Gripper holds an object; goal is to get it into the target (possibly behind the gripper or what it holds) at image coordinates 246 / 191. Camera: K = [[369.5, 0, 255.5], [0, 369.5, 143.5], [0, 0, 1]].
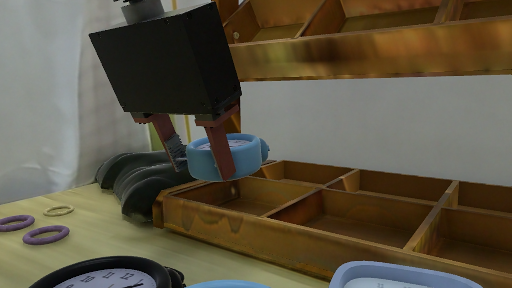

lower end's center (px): (226, 171)
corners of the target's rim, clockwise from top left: (170, 195), (236, 175), (317, 187), (260, 216)
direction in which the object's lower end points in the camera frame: [0.09, 0.97, 0.23]
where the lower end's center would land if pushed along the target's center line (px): (226, 187)
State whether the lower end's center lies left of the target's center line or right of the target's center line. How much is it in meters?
left, 0.023 m
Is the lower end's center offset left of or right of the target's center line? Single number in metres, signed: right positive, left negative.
-0.023
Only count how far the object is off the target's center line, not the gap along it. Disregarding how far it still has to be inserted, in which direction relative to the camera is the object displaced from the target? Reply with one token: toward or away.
away
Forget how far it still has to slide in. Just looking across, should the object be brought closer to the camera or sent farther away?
closer
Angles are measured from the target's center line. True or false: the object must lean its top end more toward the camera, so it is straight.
False
